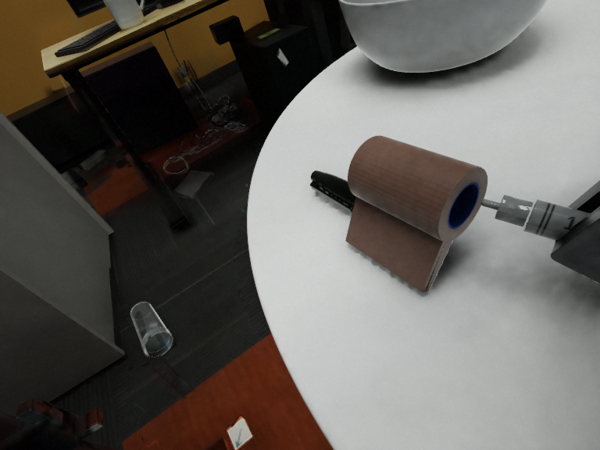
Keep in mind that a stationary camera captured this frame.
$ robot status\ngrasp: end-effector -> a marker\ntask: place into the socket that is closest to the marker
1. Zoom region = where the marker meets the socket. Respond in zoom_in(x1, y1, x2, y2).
zoom_in(390, 100, 590, 300)
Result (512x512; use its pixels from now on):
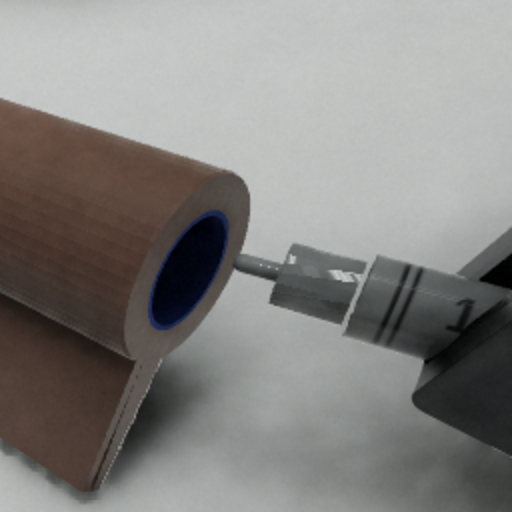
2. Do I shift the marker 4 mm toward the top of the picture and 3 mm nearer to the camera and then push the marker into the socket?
No. That move goes the wrong way. Swing the marker's back end 6.3° toward the bottom of the picture and 14.5° nearer to the camera, pivoting on its leading end. Move the marker 4 mm toward the bottom of the picture and 3 mm nearer to the camera. Then slide it straight in.
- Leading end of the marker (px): (233, 260)
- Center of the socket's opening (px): (189, 271)
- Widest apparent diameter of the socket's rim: 122 px
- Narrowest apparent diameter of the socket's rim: 49 px
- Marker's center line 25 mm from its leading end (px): (430, 315)
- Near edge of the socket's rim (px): (165, 262)
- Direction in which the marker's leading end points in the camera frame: [-0.79, -0.34, 0.52]
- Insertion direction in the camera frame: [-0.59, -0.42, 0.69]
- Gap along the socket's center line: 4 mm
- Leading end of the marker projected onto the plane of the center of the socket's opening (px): (208, 250)
